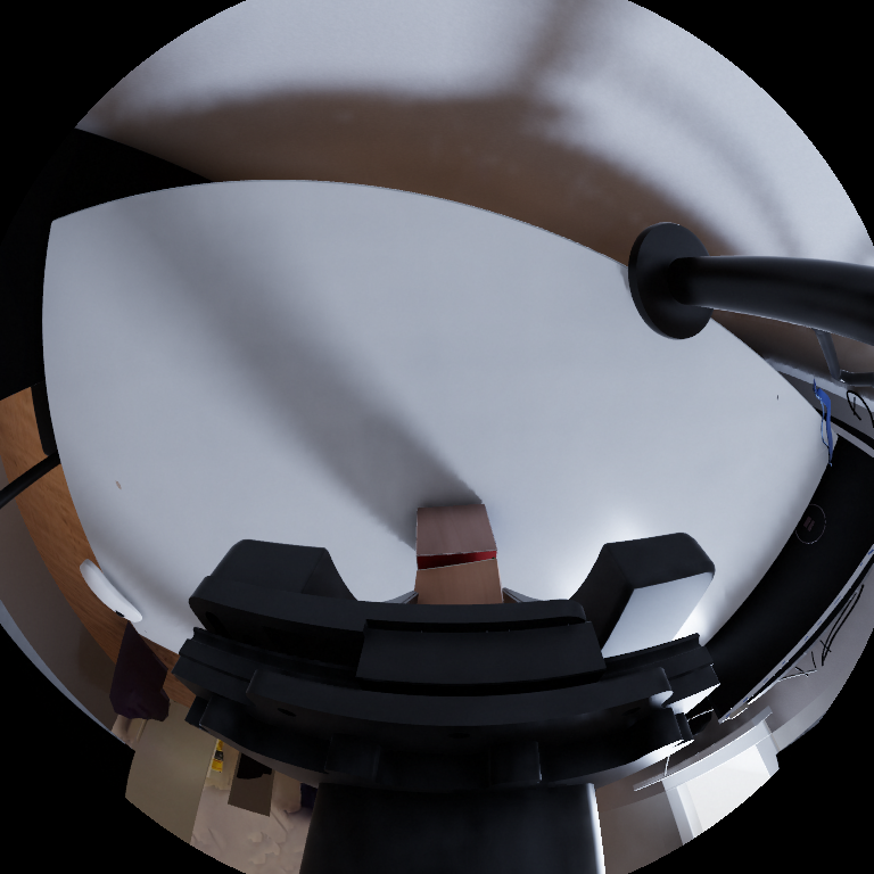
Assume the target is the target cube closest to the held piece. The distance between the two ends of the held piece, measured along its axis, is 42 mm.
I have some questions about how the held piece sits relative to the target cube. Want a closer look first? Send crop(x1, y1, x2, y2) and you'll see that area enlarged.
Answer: crop(390, 470, 580, 660)
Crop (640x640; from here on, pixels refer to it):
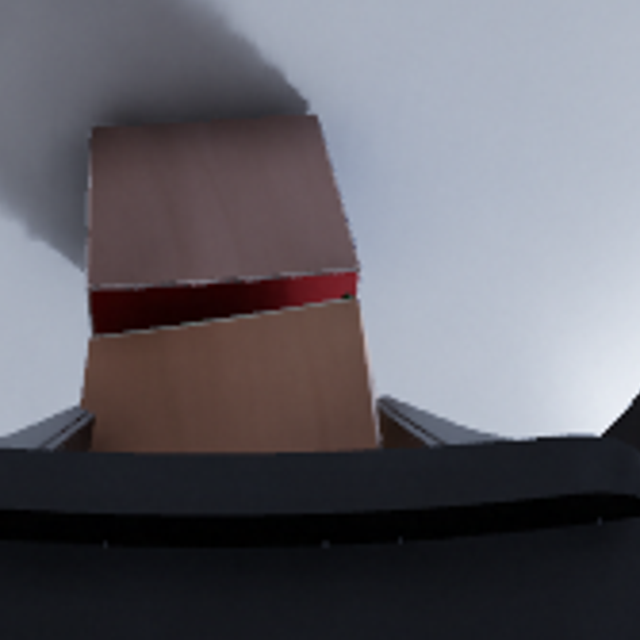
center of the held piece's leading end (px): [247, 399]
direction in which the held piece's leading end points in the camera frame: [0.05, -0.39, 0.92]
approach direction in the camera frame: [-0.04, -0.39, 0.92]
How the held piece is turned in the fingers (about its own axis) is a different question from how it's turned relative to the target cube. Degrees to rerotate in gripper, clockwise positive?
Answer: +12°
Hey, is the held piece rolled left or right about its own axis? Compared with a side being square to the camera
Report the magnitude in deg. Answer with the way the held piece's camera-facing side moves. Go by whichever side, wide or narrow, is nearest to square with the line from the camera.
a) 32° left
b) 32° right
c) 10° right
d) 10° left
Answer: d
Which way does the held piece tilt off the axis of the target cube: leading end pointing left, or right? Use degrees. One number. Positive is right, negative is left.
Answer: +5
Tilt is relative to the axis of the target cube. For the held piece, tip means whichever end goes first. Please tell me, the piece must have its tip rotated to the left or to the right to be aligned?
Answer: To the left.
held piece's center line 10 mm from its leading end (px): [247, 449]
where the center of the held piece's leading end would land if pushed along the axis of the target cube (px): [242, 369]
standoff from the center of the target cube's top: 6.3 mm
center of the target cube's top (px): [225, 372]
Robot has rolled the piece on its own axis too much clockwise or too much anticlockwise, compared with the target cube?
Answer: anticlockwise
